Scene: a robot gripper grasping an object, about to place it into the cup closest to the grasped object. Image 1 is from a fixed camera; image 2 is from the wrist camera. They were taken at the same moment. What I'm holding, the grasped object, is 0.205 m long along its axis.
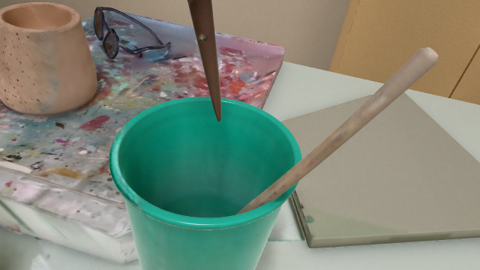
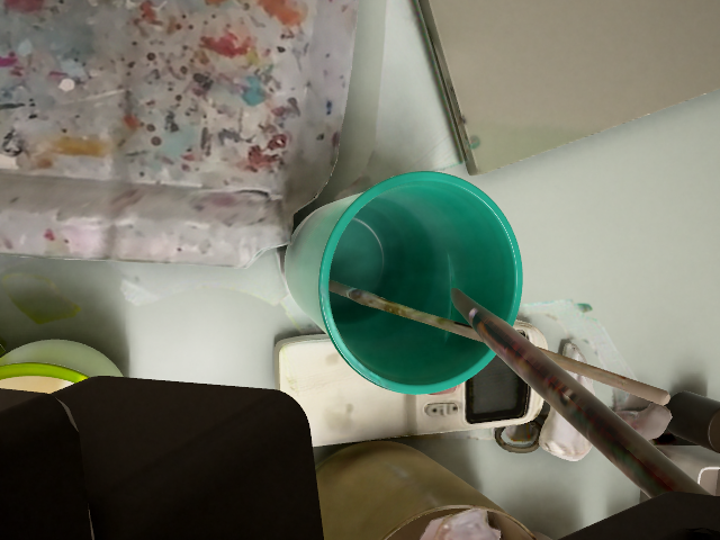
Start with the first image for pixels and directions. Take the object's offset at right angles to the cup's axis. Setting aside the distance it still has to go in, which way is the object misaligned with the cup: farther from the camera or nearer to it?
Nearer
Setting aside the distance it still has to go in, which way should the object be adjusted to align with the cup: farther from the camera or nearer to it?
Farther
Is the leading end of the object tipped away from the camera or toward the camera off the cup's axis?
away
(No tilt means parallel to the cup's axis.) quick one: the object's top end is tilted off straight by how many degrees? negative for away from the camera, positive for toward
+2°
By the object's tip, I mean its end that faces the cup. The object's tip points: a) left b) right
b
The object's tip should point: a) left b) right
a
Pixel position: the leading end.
[219, 118]
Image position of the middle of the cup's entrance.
[209, 145]
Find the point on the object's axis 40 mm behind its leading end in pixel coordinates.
[203, 23]
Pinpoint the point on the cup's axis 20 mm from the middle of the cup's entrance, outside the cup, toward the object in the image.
[211, 108]
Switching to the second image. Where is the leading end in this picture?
[452, 294]
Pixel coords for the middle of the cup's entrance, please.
[424, 284]
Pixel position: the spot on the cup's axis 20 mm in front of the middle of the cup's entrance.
[444, 289]
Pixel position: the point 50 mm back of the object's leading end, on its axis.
[487, 325]
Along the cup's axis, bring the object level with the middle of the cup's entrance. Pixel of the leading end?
[434, 289]
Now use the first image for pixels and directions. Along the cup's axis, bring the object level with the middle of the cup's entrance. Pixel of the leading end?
[216, 150]
